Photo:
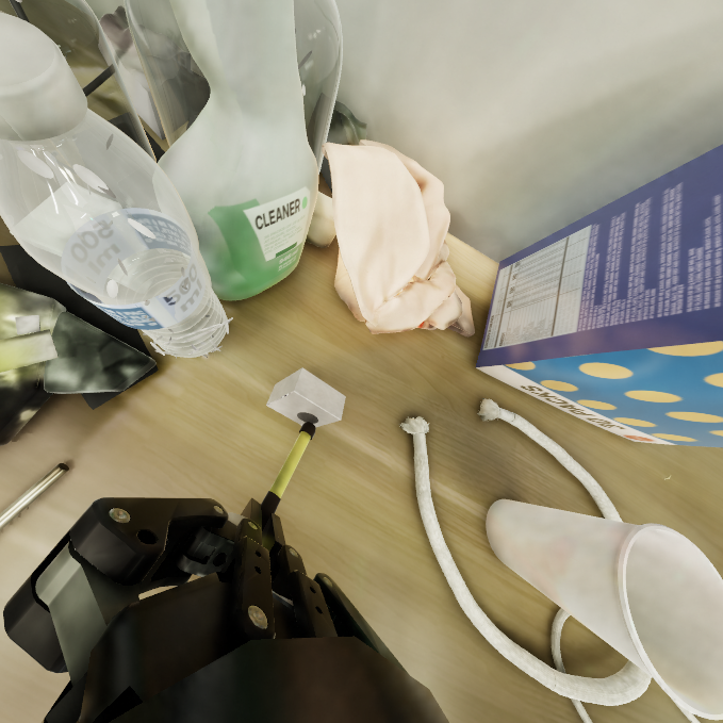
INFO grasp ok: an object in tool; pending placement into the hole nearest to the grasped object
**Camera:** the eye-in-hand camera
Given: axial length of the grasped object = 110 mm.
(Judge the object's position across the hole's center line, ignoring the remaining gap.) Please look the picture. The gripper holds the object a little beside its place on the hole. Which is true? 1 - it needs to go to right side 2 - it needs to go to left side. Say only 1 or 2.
2
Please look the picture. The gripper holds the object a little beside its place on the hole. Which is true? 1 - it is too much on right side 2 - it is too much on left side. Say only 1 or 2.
1
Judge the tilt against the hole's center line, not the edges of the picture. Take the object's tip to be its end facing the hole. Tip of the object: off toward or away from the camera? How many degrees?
Away, 4°
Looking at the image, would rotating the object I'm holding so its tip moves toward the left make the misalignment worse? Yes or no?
No
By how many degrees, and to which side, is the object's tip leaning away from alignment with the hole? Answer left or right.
15 degrees, right
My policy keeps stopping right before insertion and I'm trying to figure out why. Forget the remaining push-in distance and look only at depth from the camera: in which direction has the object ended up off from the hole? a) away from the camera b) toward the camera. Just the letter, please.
a
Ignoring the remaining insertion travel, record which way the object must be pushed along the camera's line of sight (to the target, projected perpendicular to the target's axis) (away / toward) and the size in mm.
Toward, 5 mm
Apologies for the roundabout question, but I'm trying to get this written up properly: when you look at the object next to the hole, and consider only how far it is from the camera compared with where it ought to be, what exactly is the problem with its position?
It's too far from the camera
